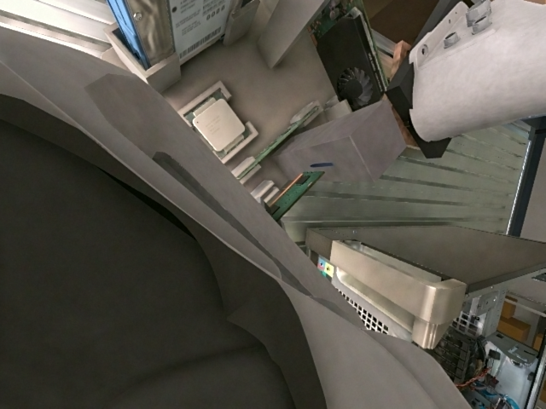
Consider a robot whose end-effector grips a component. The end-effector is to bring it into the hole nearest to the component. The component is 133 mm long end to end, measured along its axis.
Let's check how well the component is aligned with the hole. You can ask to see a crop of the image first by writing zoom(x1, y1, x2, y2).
zoom(260, 130, 360, 230)
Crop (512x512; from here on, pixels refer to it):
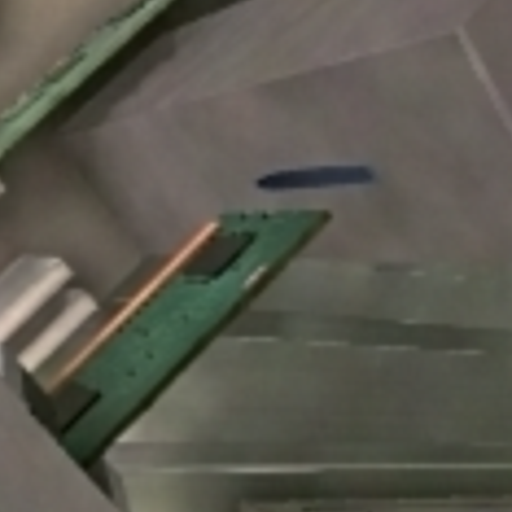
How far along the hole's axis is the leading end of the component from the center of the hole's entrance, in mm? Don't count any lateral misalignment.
13.5 mm
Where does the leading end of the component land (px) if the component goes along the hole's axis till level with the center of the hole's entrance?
[325, 161]
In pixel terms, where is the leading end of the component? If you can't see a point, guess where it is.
[272, 214]
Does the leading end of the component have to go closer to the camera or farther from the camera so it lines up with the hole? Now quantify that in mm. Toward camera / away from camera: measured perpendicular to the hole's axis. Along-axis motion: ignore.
Farther, 7.7 mm
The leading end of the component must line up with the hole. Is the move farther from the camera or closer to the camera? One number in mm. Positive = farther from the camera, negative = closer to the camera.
7.7
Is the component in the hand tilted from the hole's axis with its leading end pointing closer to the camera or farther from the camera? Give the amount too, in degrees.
Closer, 1°
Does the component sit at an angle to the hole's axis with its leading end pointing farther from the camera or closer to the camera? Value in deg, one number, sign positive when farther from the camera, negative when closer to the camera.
-1
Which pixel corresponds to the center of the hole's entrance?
[308, 178]
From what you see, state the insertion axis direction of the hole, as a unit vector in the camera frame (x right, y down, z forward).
[0.69, -0.69, 0.20]
